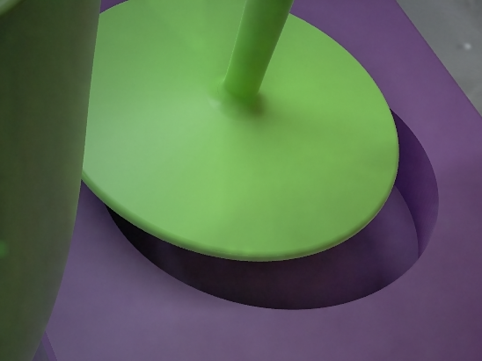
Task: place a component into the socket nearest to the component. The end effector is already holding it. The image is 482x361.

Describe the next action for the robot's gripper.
Tilt the component's tail end 6° to the left and 2° further from the camera, pivoting on its lower end. Shift the component 11.0 mm to the right and 1.4 mm nearer to the camera. Then slide it straight in.
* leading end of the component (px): (230, 118)
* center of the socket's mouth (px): (272, 171)
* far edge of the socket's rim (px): (292, 61)
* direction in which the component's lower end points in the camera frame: [-0.29, 0.58, 0.76]
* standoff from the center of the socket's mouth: 11.5 mm
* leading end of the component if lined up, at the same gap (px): (280, 134)
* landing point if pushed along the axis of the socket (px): (223, 156)
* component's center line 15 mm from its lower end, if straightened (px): (240, 65)
